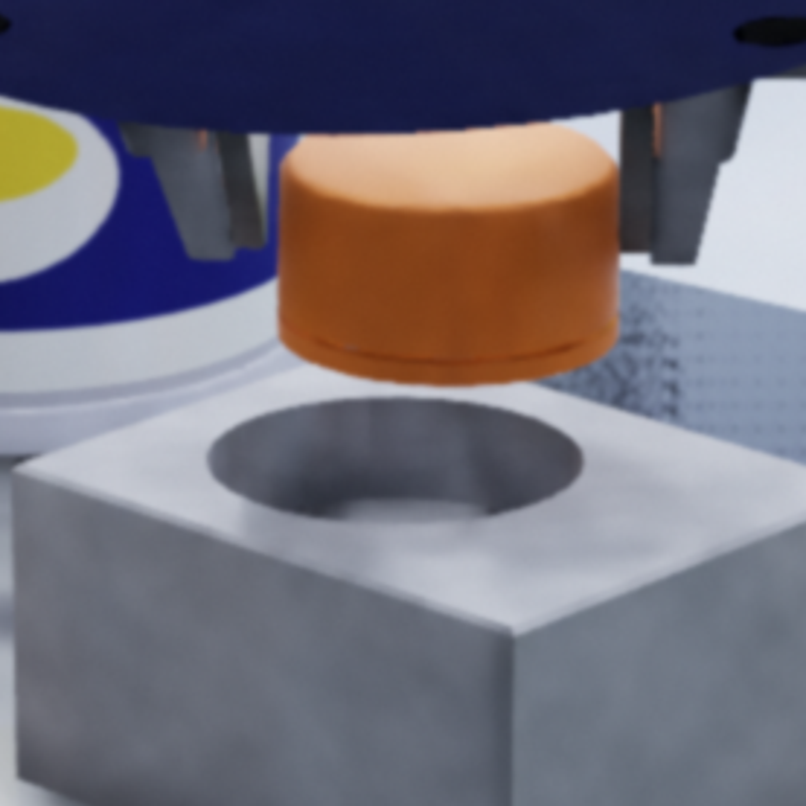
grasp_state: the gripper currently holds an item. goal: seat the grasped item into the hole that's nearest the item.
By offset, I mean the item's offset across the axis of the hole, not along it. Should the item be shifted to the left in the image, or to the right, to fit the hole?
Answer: It should be shifted to the left.
